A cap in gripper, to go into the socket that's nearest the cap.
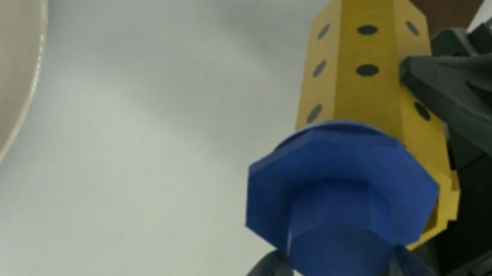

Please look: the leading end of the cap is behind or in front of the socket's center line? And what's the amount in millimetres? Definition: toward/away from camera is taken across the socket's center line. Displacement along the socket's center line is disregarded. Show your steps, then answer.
Leading end at (337, 168), socket at (368, 207)
Gap along the axis ≈ 3.1 mm
Pushed straight in, it lands at (338, 160)
Its miss has a component of 45.7 px toward the viewer
Scale that way ≈ 2.62 px/mm
Offset = 45.7 / 2.62 = 17.4 mm
Answer: 17.4 mm in front

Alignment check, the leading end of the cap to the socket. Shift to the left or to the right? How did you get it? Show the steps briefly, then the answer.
Leading end at (337, 168), socket at (368, 207)
Gap along the axis ≈ 3.1 mm
Pushed straight in, it lands at (338, 160)
Its miss has a component of 31.3 px to the left
Scale that way ≈ 3.57 px/mm
Offset = 31.3 / 3.57 = 8.8 mm
Answer: Right

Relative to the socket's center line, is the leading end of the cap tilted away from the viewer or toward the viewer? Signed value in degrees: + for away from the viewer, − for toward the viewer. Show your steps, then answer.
Leading end at (337, 168)
20 mm back along its center line: (339, 227)
If it were straight, that would be at (334, 222)
The difference has a component of 4.9 px away from the viewer
At about 2.83 px/mm, that's 4.9 / 2.83 = 1.7 mm
Its tail end leans asin(1.7 / 20) = 5° that way, so its leading end points toward the viewer
Answer: -5

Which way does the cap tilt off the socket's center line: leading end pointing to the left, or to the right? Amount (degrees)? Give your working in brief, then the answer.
Leading end at (337, 168)
20 mm back along its center line: (339, 227)
If it were straight, that would be at (334, 222)
The difference has a component of 4.6 px to the right
At about 4.13 px/mm, that's 4.6 / 4.13 = 1.1 mm
Its tail end leans asin(1.1 / 20) = 3° that way, so its leading end points to the left
Answer: 3° left

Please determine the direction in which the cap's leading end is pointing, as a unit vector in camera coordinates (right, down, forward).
[0.00, -0.75, 0.67]

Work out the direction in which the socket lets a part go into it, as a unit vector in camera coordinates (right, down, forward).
[0.06, -0.68, 0.73]
